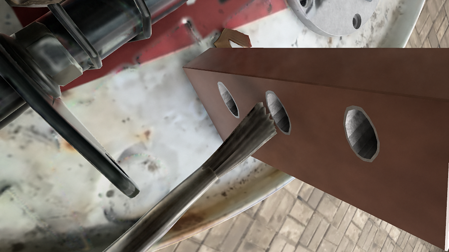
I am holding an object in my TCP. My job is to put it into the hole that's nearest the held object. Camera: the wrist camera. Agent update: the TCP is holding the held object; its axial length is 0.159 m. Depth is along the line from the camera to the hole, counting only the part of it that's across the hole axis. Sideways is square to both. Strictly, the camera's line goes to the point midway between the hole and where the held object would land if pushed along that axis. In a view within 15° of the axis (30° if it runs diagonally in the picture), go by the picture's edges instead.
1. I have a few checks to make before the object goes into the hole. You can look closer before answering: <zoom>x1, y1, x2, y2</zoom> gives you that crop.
<zoom>150, 50, 350, 250</zoom>
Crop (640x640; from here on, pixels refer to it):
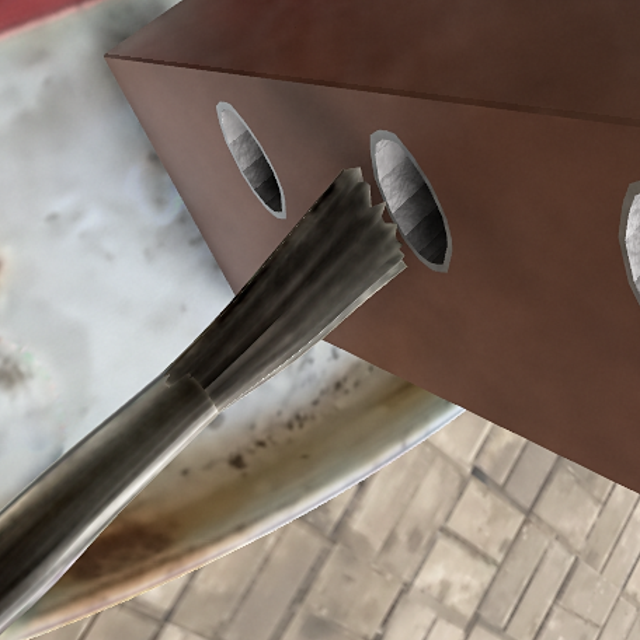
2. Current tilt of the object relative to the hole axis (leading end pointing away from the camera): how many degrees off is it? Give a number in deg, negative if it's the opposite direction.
0
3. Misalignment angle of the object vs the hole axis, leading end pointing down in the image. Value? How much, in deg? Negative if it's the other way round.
+1
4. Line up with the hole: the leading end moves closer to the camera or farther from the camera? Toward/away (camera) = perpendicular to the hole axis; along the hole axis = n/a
Closer
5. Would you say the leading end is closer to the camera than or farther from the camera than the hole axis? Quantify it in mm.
4 mm farther
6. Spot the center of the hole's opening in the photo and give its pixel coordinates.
[412, 205]
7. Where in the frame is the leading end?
[380, 215]
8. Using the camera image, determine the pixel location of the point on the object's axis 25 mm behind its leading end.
[229, 348]
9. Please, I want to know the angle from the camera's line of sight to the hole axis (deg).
60
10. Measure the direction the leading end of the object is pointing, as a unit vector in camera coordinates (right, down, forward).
[0.72, -0.60, 0.34]
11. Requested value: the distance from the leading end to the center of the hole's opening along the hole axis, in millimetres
2
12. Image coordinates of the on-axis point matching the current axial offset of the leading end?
[401, 214]
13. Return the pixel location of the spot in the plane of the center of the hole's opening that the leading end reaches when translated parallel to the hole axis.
[391, 205]
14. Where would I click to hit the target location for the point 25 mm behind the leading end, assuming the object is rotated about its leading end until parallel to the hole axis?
[231, 350]
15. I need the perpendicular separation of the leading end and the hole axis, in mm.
4
